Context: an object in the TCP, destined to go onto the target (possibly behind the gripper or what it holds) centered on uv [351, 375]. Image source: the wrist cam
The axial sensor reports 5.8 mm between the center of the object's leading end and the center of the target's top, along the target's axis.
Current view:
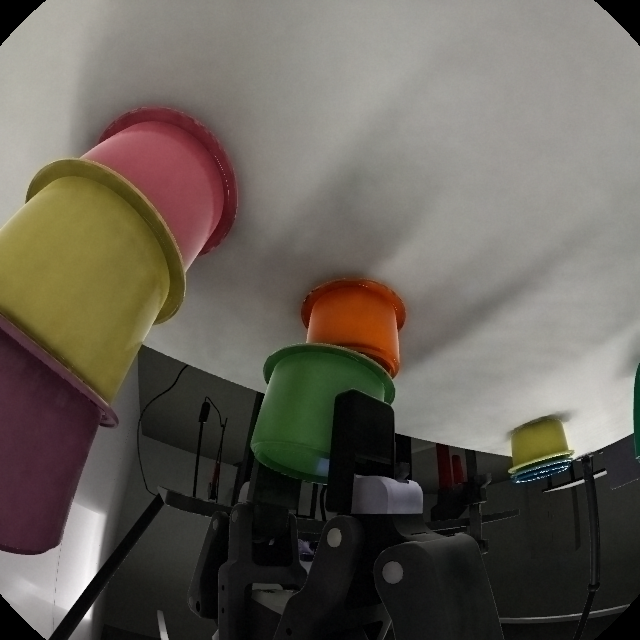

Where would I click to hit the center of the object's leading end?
(328, 385)

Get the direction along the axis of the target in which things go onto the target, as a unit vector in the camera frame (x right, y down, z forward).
[0.09, -0.77, 0.63]

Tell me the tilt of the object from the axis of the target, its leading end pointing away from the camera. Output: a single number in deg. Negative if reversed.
5

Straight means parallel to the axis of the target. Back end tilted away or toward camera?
toward

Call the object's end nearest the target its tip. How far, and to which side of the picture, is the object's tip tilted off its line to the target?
7° to the right

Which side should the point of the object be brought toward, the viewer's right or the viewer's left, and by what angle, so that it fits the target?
The viewer's left, 7°

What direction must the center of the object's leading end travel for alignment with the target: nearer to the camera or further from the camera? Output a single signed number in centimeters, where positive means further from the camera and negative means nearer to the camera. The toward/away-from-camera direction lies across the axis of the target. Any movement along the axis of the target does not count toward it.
0.07

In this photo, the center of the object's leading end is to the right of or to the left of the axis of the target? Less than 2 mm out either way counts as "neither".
Left
